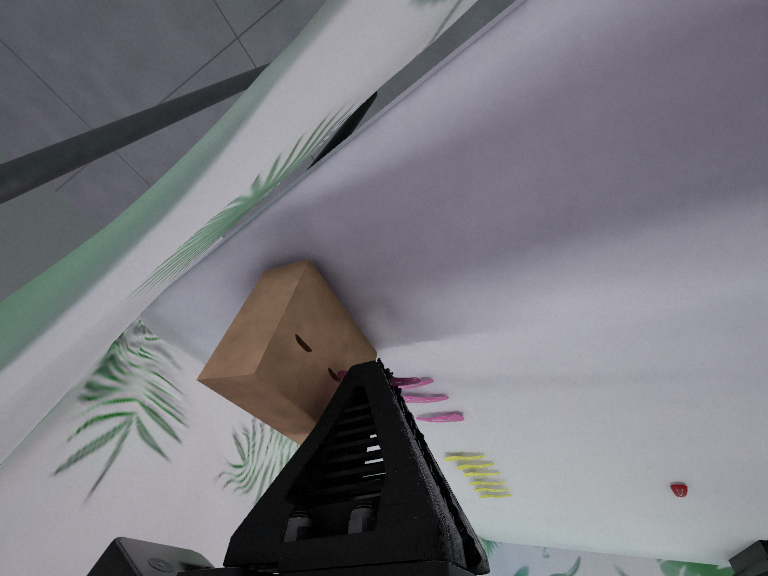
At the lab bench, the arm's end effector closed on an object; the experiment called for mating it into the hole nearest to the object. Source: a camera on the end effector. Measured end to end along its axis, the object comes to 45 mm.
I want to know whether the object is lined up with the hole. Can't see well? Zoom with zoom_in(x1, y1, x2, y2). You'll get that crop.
zoom_in(260, 290, 410, 440)
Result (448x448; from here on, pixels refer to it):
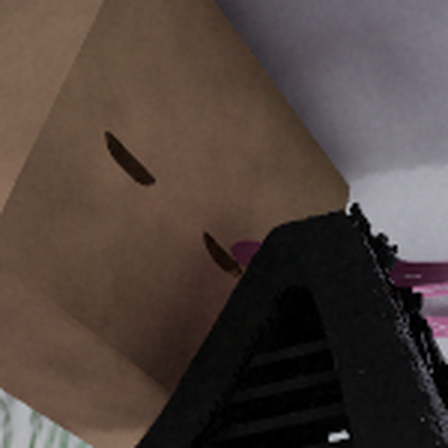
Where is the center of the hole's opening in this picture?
(222, 258)
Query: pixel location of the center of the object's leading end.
(235, 259)
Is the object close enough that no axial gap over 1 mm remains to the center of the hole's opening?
no
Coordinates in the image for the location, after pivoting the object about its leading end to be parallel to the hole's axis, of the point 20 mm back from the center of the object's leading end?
(339, 250)
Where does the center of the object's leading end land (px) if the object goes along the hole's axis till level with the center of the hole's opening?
(216, 260)
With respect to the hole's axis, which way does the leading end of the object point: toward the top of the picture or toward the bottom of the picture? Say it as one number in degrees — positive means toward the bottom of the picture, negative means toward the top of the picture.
-7
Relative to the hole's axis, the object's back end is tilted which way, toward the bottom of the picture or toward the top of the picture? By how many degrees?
down, 7 degrees
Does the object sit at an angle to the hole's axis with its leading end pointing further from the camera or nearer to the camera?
further
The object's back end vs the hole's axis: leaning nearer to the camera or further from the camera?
nearer
